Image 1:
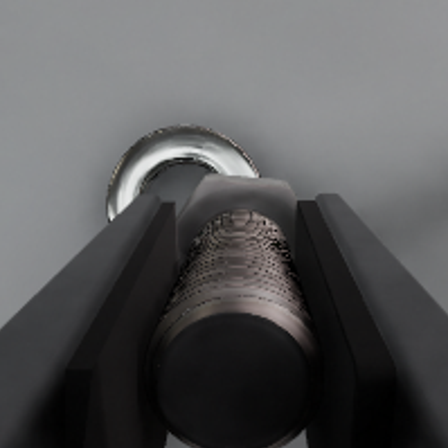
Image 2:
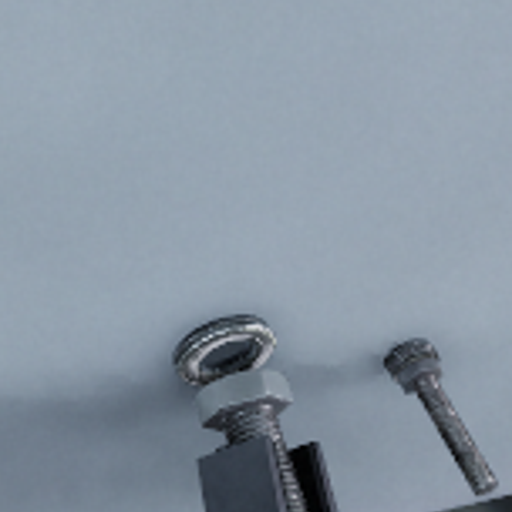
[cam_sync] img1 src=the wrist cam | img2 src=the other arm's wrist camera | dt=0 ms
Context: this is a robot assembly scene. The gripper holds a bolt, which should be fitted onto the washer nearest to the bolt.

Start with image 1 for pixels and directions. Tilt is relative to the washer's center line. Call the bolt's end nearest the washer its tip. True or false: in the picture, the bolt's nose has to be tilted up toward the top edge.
False
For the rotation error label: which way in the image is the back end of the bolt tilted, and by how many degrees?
Right, 4.1°
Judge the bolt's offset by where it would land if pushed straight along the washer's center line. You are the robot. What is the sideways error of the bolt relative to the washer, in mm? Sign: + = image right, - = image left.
+13 mm
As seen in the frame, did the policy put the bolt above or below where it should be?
Below
